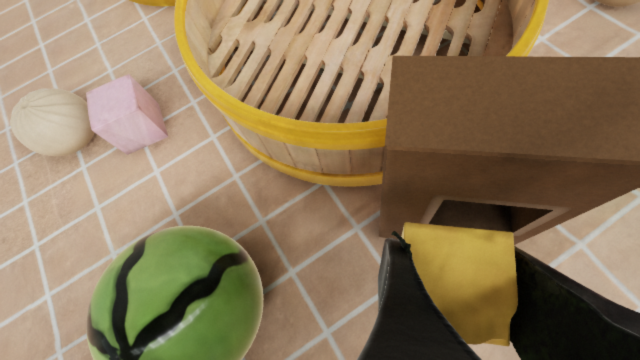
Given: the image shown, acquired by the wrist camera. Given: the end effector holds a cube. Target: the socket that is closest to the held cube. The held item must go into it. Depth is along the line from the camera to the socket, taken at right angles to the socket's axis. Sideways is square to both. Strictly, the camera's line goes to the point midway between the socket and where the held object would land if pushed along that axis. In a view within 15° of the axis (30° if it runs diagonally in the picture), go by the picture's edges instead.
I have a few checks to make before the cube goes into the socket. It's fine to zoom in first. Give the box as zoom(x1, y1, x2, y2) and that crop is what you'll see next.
zoom(260, 0, 620, 360)
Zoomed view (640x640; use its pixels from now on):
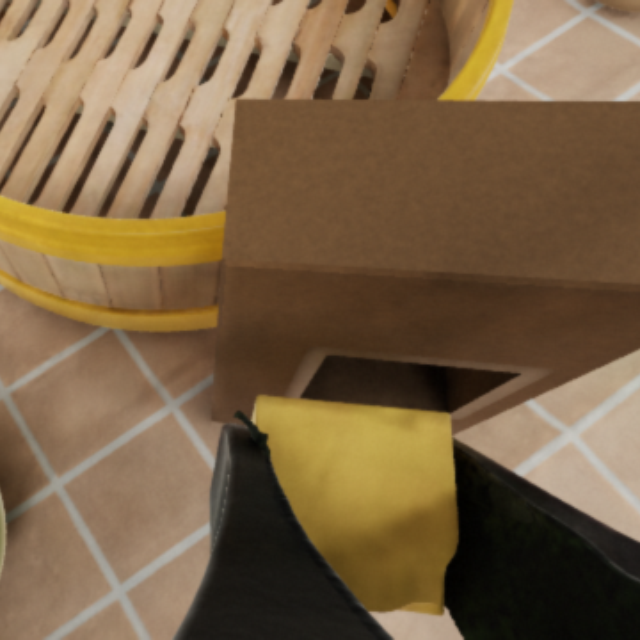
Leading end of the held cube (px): (335, 417)
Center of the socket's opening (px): (393, 387)
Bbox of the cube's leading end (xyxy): [250, 394, 452, 435]
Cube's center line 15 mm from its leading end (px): (334, 489)
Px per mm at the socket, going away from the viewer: 1.2
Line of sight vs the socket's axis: 74°
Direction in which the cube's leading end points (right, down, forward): [0.13, -0.95, 0.29]
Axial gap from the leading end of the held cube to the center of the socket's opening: 11 mm
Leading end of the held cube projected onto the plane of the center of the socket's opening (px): (335, 369)
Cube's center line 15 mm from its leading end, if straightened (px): (334, 489)
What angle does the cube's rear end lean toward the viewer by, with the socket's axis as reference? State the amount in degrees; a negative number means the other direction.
-4
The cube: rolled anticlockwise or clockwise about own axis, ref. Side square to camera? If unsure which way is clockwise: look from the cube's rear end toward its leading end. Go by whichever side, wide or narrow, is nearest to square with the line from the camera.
Clockwise
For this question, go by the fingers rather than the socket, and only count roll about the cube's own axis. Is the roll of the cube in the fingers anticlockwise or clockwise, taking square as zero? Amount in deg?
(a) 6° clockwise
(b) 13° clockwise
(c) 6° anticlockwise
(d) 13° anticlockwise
d
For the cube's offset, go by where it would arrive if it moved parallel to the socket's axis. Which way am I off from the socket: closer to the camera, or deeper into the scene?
Closer to the camera.
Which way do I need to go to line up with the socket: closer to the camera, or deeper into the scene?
Deeper into the scene.
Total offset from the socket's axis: 18 mm
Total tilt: 4°
